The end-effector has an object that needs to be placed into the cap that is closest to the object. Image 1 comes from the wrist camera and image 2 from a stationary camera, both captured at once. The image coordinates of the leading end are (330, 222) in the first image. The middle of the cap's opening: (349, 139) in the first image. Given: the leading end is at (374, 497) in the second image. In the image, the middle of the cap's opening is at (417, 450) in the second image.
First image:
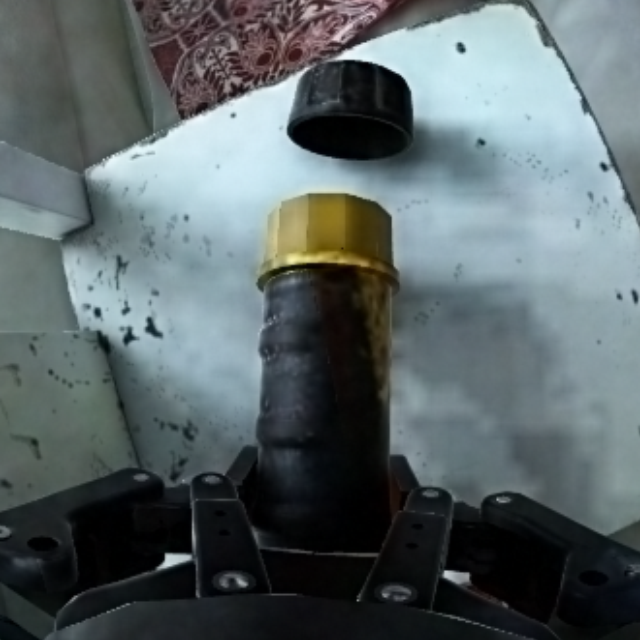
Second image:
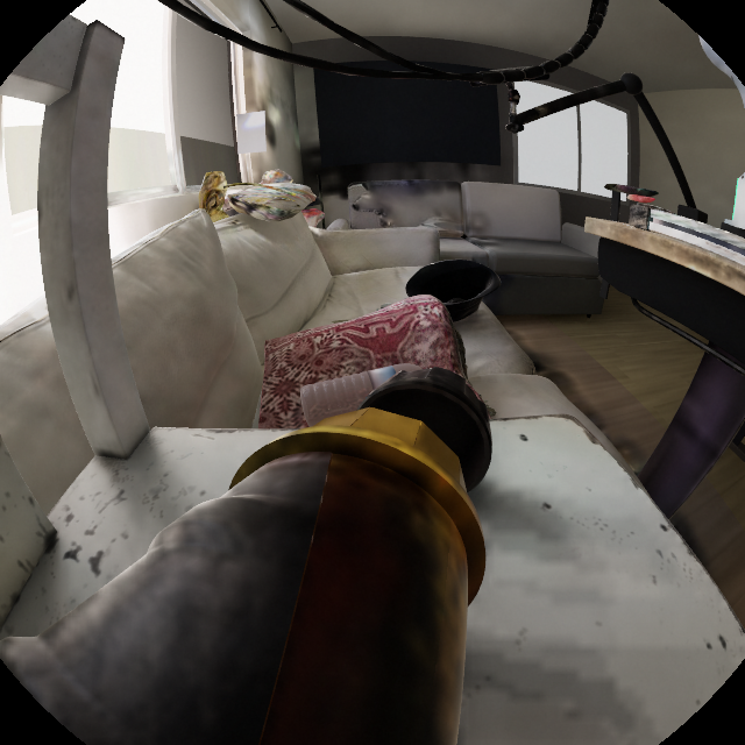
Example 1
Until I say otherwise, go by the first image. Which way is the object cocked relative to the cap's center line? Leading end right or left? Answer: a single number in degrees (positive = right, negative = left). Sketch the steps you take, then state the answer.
Leading end at (330, 222)
50 mm back along its center line: (326, 356)
If it were straight, that would be at (318, 357)
The difference has a component of 8.8 px right
At about 2.88 px/mm, that's 8.8 / 2.88 = 3.1 mm
Its back end leans asin(3.1 / 50) = 4° that way, so its leading end points left
Answer: -4
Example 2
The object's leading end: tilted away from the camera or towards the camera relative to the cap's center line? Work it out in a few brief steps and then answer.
If it were straight, the object would be seen about 78° from end-on
It's seen about 64° from end-on
Its back end leans 78 - 64 = 14° towards the camera, so its leading end points away from the camera
Answer: Away
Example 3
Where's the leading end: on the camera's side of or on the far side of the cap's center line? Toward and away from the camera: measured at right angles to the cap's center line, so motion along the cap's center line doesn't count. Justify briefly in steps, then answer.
The first image: leading end at (330, 222), cap at (349, 139)
The second image: leading end at (374, 497), cap at (417, 450)
Let g be the gap along the axis, d the offset away from the first image's camera, and s the offset to the right in the first image
s ≈ -4.8 mm
In the first image it looks 31.4 mm out along the axis: 0.93 g + 0.37 d = 31.4
In the second image it looks 14.9 mm out along the axis: 0.58 g + 0.81 d - 0.04 s = 14.9
Solving: g = 37.1 mm, d = -8.4 mm
Answer: Camera's side
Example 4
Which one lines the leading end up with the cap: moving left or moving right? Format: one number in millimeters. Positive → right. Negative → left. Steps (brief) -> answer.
Leading end at (330, 222), cap at (349, 139)
Gap along the axis ≈ 37.2 mm
Pushed straight in, it lands at (338, 130)
Its miss has a component of 12.1 px left
Scale that way ≈ 2.5 px/mm
Offset = 12.1 / 2.5 = 4.8 mm
Answer: 4.8
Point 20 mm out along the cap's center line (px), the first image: (345, 185)
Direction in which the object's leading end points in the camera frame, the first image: [0.02, -0.90, 0.43]
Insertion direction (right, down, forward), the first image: [0.09, -0.98, 0.20]
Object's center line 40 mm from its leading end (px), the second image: (313, 617)
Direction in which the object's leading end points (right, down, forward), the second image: [0.22, -0.12, 0.97]
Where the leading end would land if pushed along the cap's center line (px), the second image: (410, 426)
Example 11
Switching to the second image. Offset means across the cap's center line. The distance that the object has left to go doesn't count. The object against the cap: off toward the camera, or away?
toward the camera
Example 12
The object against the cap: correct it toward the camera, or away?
away
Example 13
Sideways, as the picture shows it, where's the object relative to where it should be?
Too far left
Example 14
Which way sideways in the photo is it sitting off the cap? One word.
left
